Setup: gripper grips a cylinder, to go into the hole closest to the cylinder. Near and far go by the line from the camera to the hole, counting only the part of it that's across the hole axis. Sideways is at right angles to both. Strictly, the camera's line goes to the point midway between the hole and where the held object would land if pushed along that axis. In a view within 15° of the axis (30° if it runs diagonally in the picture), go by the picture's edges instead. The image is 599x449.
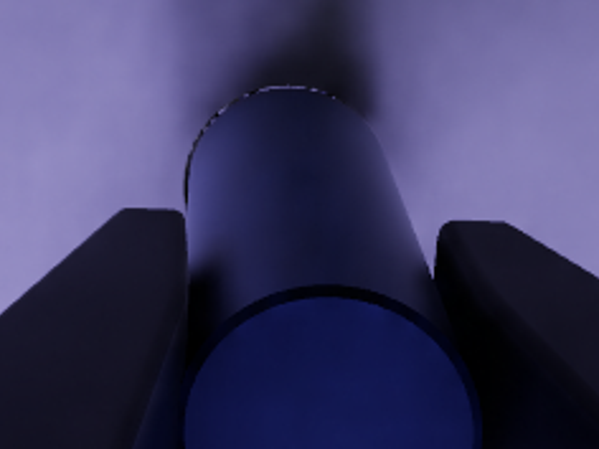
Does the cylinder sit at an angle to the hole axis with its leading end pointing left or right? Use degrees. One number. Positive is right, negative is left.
6

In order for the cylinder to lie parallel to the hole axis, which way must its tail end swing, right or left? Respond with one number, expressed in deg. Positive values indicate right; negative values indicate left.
6

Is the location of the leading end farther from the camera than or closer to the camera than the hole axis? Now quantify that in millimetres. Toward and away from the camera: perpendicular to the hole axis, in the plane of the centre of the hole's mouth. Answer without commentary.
closer, 1.5 mm

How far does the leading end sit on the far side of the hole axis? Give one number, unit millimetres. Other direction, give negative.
-1.5

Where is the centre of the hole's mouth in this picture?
(285, 185)

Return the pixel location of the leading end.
(288, 183)

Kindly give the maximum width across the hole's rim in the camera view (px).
201 px

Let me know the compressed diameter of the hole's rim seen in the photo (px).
190 px

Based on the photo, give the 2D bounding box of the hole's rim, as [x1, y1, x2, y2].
[185, 88, 384, 280]

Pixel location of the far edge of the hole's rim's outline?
(335, 267)

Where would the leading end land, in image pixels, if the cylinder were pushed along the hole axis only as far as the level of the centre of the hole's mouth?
(278, 167)

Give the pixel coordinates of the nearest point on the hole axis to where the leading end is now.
(294, 200)

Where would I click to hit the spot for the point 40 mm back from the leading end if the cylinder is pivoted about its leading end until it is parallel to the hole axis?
(401, 364)
